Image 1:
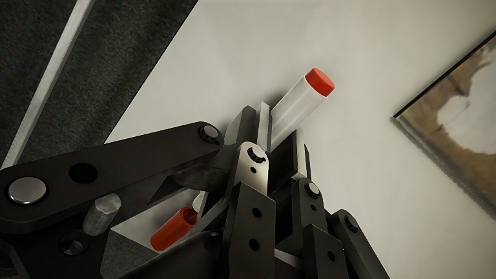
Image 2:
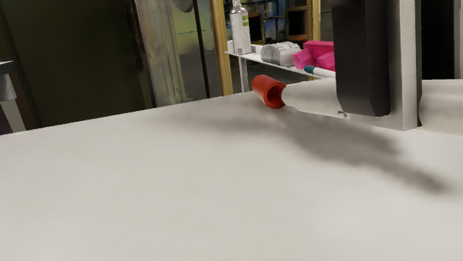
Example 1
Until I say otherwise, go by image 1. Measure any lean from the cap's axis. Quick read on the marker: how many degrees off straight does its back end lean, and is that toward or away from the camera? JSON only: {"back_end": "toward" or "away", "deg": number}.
{"back_end": "toward", "deg": 12}
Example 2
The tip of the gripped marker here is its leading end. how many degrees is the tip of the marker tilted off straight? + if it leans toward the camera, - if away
-12°
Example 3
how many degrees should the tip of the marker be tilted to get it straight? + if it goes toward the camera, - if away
+12°
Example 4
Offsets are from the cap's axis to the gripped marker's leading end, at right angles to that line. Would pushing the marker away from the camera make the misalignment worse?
No
